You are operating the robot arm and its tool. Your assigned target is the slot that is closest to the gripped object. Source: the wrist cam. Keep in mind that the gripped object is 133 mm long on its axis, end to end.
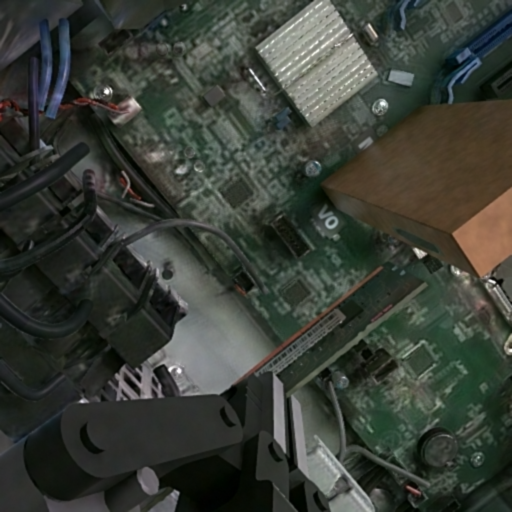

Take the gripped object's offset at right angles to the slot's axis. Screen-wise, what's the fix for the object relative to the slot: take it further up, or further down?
Take it further up on the screen.
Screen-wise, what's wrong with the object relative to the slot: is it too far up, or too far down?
It's too far down on the screen.
